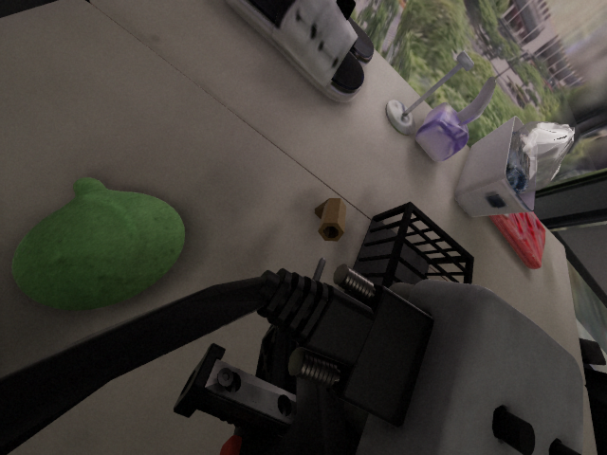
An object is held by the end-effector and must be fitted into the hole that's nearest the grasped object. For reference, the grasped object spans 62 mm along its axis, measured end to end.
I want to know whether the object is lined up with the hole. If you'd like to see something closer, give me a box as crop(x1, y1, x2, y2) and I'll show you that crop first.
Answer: crop(260, 200, 360, 300)
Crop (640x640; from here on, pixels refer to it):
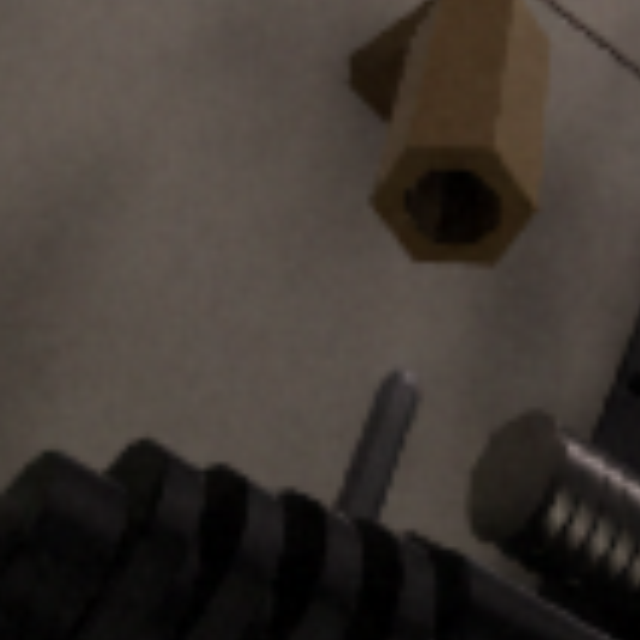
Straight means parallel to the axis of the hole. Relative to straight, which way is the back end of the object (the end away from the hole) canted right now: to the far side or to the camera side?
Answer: Far side
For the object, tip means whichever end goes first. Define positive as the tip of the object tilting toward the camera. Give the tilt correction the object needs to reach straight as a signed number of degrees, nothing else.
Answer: -13.2
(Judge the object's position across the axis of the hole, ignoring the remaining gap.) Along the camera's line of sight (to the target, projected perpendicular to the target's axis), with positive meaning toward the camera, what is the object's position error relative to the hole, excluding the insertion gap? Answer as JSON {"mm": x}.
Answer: {"mm": -4}
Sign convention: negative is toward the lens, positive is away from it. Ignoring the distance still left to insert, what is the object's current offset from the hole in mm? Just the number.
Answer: 4
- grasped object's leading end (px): (405, 375)
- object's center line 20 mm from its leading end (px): (360, 500)
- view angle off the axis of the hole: 37.4 deg
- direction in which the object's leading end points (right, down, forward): [0.36, -0.71, 0.60]
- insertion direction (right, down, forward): [0.22, -0.58, 0.79]
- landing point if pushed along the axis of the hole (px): (433, 223)
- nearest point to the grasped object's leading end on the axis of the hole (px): (426, 360)
